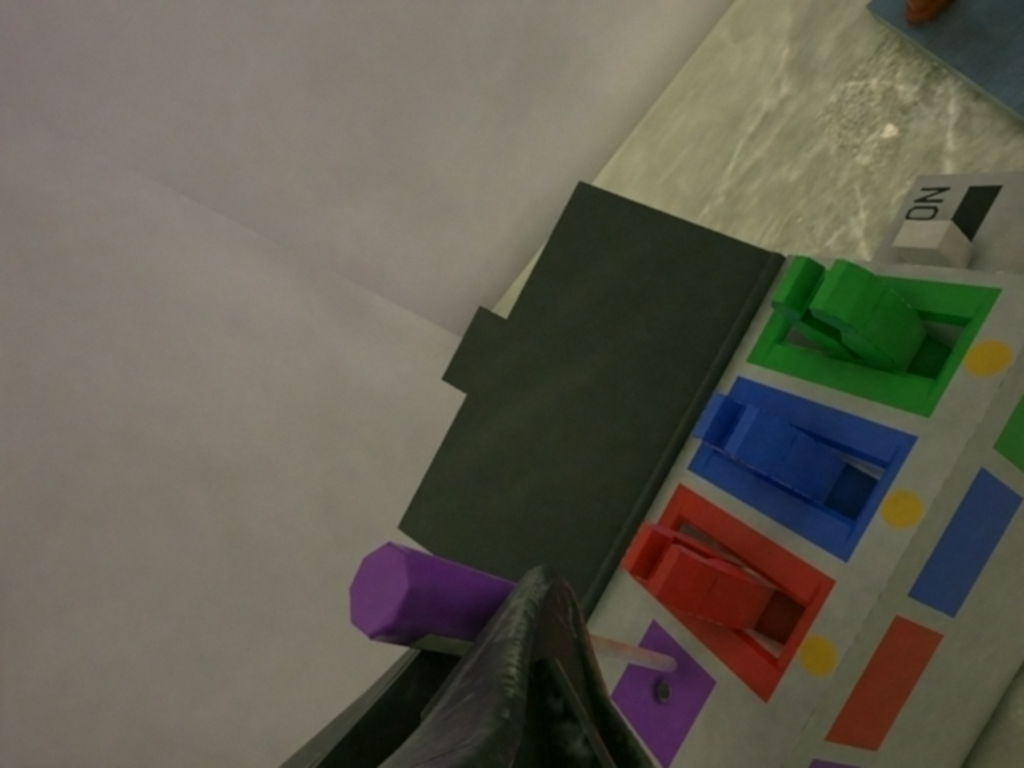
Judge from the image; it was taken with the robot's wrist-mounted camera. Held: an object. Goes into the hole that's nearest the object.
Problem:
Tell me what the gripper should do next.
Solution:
Swing the object's rear end 16.2° away from the viewer, pivoting on its leading end. Move the object 9 mm toward the bottom of the picture and 8 mm away from the viewer. Then guide it straight in.

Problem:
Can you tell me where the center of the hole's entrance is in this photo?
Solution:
(659, 690)

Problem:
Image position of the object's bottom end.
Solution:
(673, 665)

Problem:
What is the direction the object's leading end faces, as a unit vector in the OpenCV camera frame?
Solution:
[0.60, 0.43, 0.68]

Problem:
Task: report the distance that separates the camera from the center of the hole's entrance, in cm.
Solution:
24.1 cm

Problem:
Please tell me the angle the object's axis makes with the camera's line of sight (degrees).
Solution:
24.3

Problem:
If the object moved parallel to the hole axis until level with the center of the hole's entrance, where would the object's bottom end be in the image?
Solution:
(680, 667)
